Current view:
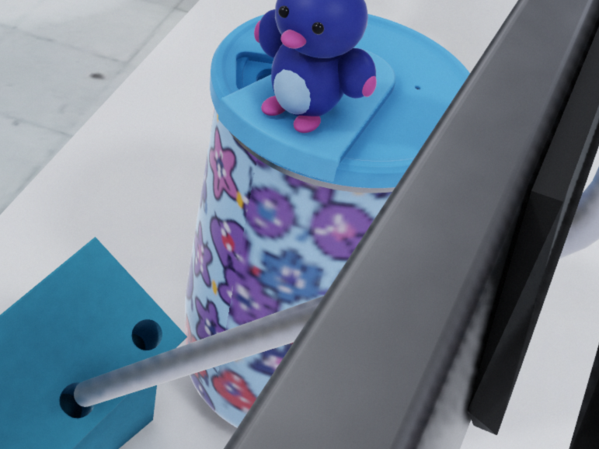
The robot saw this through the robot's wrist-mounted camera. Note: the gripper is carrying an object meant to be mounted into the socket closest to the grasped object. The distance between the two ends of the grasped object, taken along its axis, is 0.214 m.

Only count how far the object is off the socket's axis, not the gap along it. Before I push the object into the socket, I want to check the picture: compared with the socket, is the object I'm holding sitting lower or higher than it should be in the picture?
lower
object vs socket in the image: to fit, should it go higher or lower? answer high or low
high
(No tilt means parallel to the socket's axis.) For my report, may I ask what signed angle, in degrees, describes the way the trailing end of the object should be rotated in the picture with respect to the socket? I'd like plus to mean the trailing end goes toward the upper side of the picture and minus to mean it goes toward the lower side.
-3°
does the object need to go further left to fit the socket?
no
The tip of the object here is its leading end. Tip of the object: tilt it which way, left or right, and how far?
13° to the right
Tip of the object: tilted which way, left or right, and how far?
13° to the left
